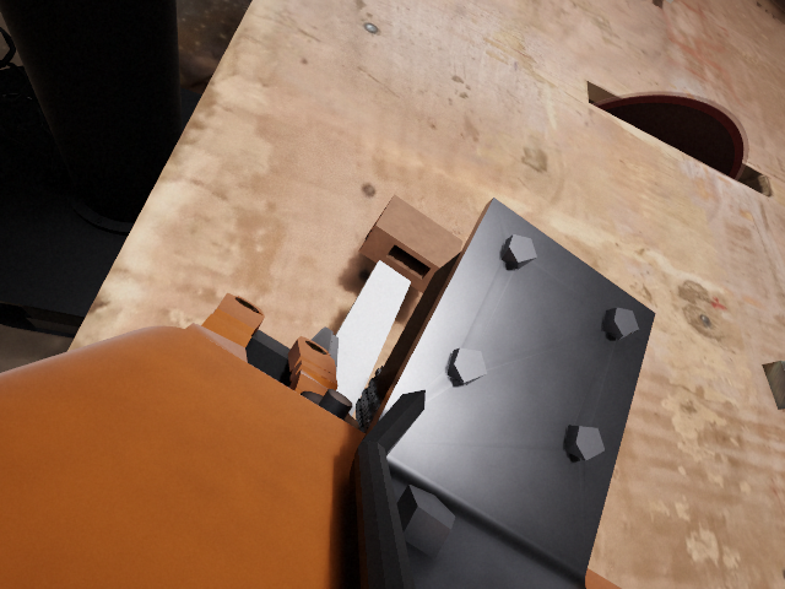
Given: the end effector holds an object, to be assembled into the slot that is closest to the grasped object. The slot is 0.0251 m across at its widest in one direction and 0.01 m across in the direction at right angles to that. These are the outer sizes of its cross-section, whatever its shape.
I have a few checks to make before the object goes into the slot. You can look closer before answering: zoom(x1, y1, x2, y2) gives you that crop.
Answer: zoom(290, 200, 490, 400)
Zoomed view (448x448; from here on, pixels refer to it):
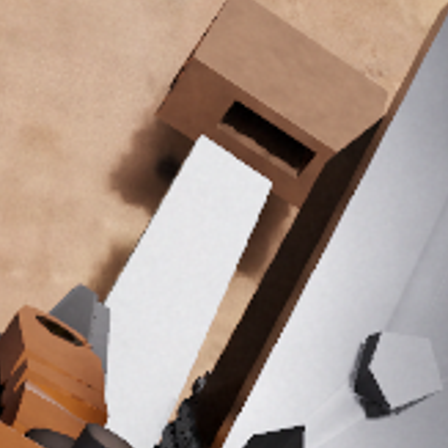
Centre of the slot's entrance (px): (266, 139)
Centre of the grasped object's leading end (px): (231, 166)
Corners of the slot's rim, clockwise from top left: (235, 99), (317, 153), (296, 178), (216, 126)
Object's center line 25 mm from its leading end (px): (200, 227)
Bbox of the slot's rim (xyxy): [216, 99, 317, 178]
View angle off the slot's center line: 33 degrees
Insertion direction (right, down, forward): [0.23, -0.56, 0.80]
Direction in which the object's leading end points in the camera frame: [0.28, -0.59, 0.76]
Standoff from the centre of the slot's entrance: 15.5 mm
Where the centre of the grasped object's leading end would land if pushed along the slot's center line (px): (245, 135)
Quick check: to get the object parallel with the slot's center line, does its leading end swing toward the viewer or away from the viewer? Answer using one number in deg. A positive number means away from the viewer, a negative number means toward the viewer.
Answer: 3
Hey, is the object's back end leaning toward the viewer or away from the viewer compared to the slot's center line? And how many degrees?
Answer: Away, 3 degrees
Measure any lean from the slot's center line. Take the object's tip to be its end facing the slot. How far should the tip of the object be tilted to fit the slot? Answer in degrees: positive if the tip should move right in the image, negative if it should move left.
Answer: -2°
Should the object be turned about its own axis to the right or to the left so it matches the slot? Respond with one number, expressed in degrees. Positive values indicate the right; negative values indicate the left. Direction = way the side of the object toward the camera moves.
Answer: -1
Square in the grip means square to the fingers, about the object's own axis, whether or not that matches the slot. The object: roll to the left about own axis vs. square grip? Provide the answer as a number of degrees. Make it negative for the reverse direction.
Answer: 0
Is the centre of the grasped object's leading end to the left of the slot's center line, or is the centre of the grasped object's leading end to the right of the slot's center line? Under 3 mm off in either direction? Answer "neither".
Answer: Left
